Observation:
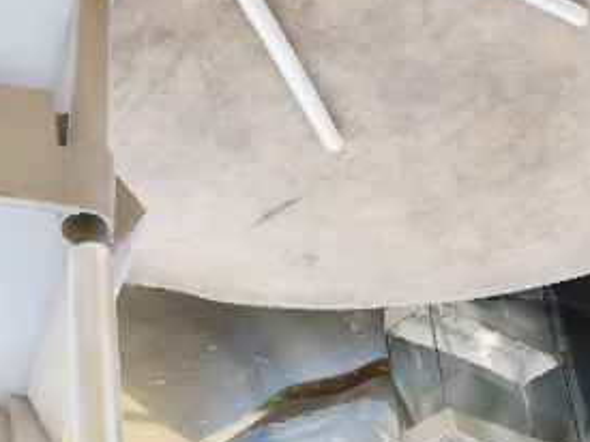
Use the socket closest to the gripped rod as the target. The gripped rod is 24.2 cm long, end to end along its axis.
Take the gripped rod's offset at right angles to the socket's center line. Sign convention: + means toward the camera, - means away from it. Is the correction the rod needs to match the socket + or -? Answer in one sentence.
The correction is +.
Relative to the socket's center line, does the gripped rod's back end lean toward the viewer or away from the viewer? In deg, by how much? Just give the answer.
Toward, 0.9 degrees
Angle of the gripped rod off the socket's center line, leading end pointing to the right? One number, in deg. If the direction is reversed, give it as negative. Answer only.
-3.4
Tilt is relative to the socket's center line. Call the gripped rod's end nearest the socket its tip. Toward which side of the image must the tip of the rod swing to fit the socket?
Right
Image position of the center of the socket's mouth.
(84, 228)
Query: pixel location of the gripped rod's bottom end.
(90, 255)
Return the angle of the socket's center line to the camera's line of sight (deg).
48.7 degrees
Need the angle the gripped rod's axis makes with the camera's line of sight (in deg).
49.6 degrees
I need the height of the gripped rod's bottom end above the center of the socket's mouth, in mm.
3.1 mm
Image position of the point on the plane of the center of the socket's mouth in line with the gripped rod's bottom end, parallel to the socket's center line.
(90, 248)
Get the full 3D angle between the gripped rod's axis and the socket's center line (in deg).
3.5 degrees
